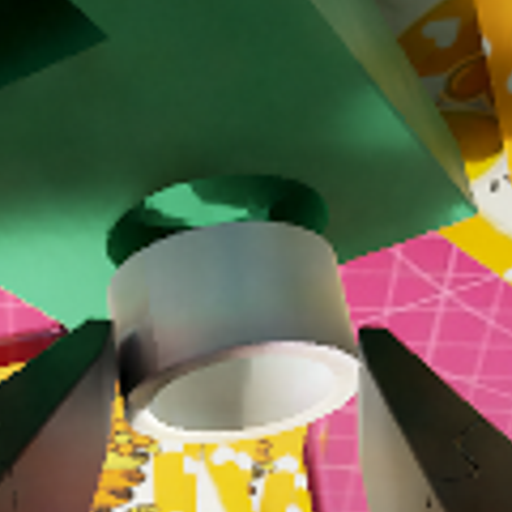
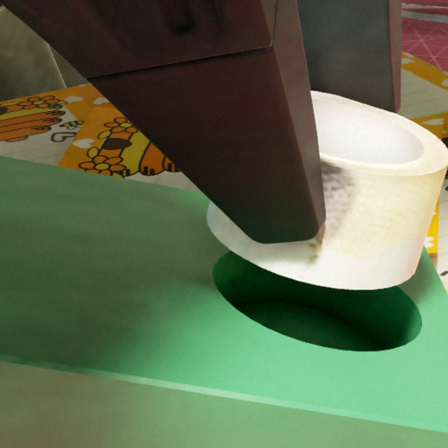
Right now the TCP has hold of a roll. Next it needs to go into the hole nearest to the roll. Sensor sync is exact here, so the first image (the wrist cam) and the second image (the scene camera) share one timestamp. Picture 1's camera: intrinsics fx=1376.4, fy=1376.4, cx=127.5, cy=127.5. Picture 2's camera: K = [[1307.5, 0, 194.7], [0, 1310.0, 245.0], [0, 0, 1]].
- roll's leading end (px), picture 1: (221, 280)
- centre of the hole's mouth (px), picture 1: (217, 233)
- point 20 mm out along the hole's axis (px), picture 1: (239, 351)
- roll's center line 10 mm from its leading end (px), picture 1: (232, 340)
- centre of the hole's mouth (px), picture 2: (317, 294)
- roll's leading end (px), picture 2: (311, 237)
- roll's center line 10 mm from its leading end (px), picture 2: (326, 180)
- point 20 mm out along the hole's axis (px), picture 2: (349, 183)
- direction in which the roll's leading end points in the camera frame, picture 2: [-0.20, 0.89, 0.41]
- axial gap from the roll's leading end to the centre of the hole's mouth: 9.6 mm
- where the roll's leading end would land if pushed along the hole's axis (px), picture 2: (297, 289)
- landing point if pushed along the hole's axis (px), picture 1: (211, 224)
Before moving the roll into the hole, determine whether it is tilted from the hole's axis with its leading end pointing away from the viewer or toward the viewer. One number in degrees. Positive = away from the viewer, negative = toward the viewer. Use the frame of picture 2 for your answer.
0
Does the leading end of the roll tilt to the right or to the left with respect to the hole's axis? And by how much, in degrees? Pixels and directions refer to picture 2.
1 deg right
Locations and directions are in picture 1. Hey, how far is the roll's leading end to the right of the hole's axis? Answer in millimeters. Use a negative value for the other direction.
-0.7
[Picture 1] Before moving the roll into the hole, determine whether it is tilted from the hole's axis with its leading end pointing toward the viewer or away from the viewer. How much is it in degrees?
1 deg away
